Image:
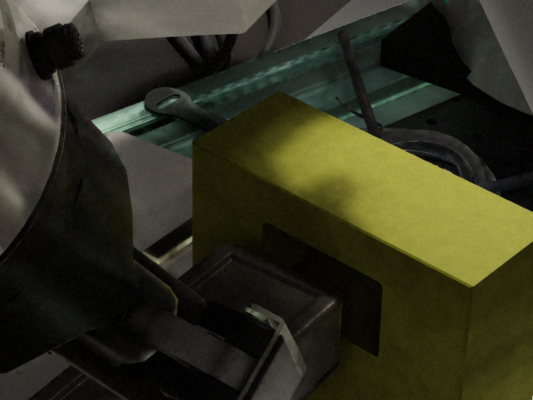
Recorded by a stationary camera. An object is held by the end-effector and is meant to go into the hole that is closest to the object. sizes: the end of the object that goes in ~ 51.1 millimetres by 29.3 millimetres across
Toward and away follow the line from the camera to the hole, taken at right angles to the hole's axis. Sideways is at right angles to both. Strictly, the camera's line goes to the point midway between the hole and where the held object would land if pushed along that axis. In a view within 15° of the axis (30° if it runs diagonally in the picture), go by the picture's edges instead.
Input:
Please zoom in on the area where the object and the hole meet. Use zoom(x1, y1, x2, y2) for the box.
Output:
zoom(170, 110, 460, 400)
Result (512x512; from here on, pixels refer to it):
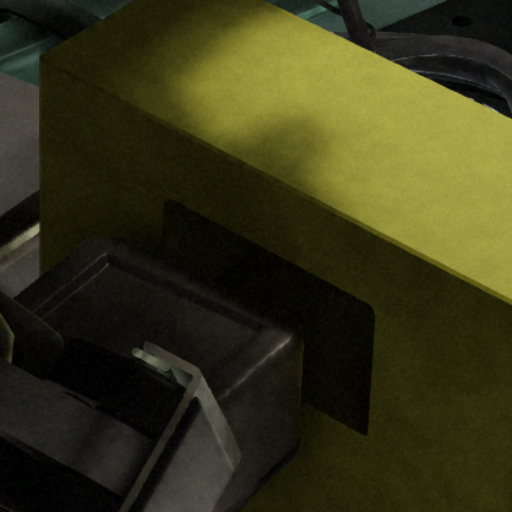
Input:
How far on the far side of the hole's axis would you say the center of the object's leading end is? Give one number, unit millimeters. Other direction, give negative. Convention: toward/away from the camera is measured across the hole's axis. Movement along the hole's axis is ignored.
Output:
12.0
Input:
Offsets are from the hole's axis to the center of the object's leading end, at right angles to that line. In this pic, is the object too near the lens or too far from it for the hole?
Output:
Too far
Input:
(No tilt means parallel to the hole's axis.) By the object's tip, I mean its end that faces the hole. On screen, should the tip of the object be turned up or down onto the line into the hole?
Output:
down
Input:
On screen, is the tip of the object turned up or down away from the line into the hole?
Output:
up
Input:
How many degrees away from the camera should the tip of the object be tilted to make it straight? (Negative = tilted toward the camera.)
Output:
-2°
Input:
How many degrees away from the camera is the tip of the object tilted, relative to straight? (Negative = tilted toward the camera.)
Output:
2°
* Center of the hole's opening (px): x=262, y=314
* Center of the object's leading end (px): x=205, y=329
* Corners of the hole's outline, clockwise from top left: x=160, y=192, x=376, y=308, x=367, y=437, x=156, y=319
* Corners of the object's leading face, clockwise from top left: x=110, y=226, x=306, y=314, x=301, y=433, x=112, y=344
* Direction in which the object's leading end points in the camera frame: [0.59, -0.48, 0.65]
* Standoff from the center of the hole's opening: 3.8 mm
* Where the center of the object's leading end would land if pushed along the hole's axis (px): x=219, y=320
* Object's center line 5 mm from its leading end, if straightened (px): x=188, y=341
